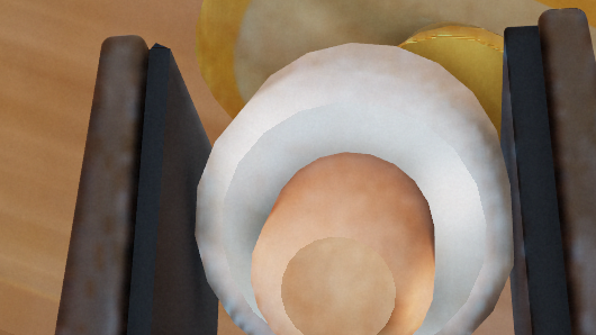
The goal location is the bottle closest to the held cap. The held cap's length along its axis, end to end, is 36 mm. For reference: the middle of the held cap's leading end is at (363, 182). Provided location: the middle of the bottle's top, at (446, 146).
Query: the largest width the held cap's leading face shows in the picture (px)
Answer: 285 px
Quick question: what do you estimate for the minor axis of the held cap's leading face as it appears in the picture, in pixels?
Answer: 272 px
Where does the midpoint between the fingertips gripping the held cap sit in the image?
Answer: (351, 104)
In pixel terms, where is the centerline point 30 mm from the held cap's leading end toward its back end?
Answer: (343, 268)
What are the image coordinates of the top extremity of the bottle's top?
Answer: (448, 36)
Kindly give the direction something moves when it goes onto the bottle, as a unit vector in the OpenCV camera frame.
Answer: [0.24, -0.11, 0.96]
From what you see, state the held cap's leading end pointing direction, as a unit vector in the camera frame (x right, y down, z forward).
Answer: [0.14, -0.15, 0.98]
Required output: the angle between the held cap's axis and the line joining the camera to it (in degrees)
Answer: 14.5 degrees
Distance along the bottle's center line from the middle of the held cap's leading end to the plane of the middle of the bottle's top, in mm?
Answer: Hard to tell from nearly end-on: probably 0 to 13 mm. A side view would settle it.
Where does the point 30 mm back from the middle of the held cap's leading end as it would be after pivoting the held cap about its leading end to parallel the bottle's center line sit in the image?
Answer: (306, 256)
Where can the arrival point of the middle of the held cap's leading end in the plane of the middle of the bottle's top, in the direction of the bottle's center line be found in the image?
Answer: (374, 167)
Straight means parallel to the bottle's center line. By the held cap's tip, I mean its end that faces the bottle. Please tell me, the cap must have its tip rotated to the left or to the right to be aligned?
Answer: To the right.
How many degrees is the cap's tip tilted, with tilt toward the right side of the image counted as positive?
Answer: -6.1°
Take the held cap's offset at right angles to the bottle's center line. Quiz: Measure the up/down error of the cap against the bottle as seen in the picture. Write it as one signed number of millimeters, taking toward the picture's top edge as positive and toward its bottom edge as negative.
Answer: -2.9 mm
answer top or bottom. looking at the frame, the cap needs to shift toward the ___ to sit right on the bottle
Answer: top
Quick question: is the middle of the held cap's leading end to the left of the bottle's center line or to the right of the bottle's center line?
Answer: Left
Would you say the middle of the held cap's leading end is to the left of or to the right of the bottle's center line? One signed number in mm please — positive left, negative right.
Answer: 8.2
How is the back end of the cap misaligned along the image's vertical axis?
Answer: Tilted down
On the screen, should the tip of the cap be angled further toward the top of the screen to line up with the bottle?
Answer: No
